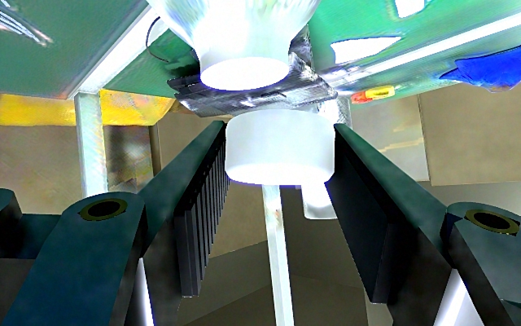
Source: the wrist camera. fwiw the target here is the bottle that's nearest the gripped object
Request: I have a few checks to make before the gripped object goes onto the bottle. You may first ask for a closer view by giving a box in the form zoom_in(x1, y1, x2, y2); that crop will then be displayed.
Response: zoom_in(110, 0, 400, 290)
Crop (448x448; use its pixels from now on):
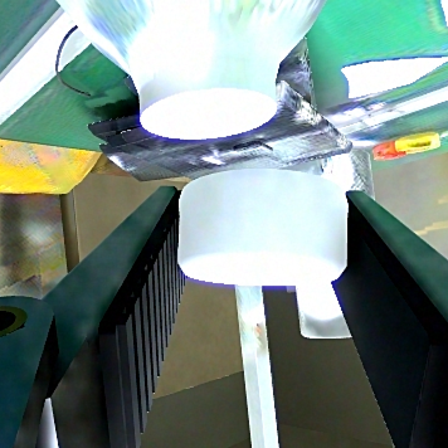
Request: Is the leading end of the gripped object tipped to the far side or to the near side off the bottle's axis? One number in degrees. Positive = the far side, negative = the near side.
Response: 8
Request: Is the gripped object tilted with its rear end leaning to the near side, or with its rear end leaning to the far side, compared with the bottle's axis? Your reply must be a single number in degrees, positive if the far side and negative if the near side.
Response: -8
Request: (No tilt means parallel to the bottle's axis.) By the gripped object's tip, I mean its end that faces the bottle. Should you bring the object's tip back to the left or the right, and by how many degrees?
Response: The left, 8°
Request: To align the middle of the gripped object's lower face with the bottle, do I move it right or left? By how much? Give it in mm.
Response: left, 10 mm
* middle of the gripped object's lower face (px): (262, 198)
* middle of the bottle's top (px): (209, 117)
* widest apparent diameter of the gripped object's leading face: 167 px
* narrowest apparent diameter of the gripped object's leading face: 52 px
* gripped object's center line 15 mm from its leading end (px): (261, 266)
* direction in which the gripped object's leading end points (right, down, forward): [0.03, -0.98, 0.19]
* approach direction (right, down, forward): [-0.11, -0.99, 0.06]
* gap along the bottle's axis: 19 mm
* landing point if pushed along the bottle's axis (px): (252, 111)
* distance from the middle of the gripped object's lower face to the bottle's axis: 10 mm
